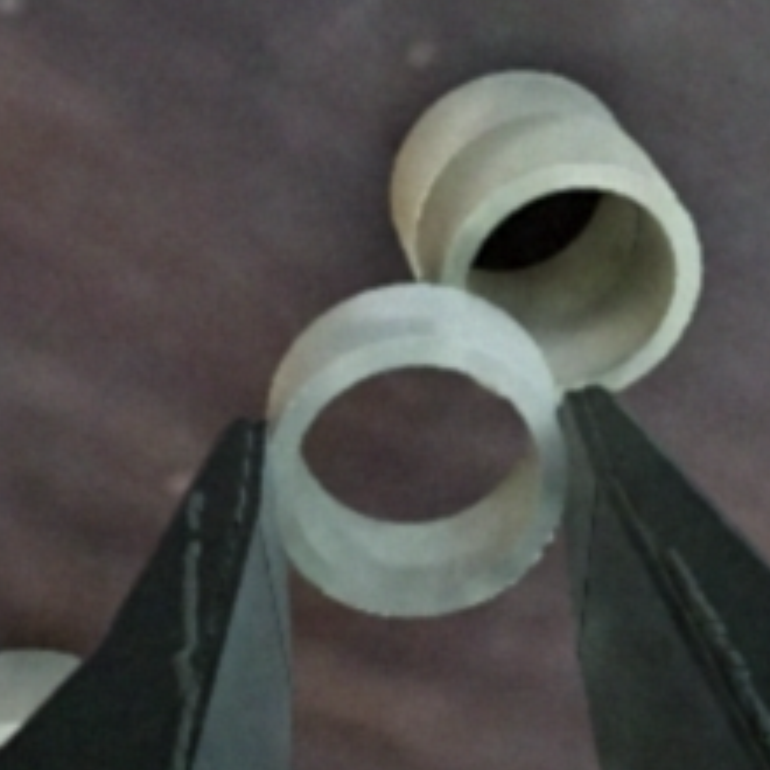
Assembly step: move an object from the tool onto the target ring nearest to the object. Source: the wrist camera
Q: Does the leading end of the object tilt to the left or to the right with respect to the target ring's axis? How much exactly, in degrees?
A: 5° right
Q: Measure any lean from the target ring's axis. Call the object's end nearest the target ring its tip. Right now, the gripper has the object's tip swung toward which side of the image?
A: Right
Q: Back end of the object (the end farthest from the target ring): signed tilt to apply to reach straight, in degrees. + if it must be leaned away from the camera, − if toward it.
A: 8°
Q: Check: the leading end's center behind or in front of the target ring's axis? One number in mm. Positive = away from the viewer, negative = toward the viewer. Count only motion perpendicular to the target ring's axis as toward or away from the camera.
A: 0.1
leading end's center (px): [412, 418]
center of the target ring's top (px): [571, 287]
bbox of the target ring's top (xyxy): [437, 162, 701, 407]
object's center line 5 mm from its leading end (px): [415, 449]
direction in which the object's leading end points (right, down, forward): [-0.10, -0.23, 0.97]
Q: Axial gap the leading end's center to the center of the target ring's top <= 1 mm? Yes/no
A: no
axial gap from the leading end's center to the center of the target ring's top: 7.3 mm
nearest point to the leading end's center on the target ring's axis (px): [596, 333]
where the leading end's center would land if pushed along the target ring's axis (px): [395, 367]
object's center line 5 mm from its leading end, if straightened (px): [425, 455]
